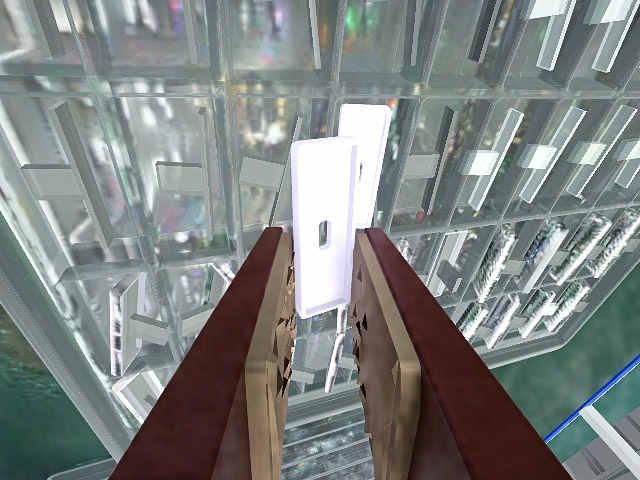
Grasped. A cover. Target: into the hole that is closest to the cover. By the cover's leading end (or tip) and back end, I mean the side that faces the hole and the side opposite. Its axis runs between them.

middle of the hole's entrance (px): (281, 184)
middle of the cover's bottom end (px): (321, 231)
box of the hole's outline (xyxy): [231, 97, 329, 253]
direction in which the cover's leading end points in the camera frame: [-0.45, -0.45, 0.77]
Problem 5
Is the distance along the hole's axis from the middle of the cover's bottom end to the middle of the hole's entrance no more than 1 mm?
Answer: no
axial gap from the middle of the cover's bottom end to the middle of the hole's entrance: 24.1 mm
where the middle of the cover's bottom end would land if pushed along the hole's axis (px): (291, 175)
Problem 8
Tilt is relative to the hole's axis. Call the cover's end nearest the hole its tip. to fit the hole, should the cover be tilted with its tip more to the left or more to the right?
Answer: right
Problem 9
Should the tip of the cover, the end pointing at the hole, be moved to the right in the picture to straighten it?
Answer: Yes
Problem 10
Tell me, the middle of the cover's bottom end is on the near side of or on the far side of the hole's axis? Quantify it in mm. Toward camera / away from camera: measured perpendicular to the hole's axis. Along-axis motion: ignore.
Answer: near side, 1.0 mm
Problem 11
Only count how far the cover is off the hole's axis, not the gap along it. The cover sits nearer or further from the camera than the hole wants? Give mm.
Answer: Nearer, 1.0 mm.
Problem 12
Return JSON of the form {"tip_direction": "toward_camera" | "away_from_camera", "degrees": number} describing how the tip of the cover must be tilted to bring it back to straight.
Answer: {"tip_direction": "toward_camera", "degrees": 4}
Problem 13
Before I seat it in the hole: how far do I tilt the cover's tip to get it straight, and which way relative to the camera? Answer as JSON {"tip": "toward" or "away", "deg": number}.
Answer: {"tip": "toward", "deg": 4}
